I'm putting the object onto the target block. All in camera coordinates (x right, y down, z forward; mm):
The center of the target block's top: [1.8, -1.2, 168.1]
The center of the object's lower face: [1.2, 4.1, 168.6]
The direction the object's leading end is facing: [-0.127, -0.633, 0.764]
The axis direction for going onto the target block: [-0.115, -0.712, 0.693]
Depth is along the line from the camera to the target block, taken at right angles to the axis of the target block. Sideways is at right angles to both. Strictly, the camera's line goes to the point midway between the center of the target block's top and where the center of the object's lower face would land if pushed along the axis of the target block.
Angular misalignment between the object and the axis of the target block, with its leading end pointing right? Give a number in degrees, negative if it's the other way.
-1

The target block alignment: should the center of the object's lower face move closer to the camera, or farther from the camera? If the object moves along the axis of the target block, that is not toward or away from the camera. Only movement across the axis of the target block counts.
closer

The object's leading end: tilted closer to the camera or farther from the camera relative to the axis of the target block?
farther

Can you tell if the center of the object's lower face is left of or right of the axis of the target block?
left
